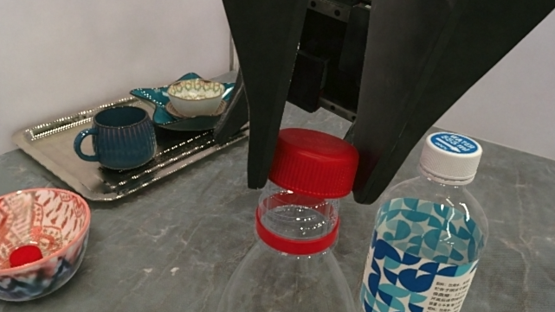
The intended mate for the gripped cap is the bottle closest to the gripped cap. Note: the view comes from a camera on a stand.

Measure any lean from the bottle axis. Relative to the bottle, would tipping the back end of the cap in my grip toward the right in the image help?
No
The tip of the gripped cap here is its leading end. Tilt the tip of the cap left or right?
Right
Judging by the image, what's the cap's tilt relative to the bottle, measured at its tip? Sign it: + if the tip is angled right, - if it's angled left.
-7°
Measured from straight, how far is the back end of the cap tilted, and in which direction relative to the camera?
11°, away from the camera
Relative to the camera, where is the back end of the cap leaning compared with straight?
Away from the camera
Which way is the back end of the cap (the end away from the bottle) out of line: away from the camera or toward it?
Away from the camera
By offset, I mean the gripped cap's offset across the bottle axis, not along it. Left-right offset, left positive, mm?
-2 mm
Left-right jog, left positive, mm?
2 mm
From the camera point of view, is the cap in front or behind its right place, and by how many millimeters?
In front, 1 mm
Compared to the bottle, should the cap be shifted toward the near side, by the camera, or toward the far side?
Toward the far side, 1 mm.
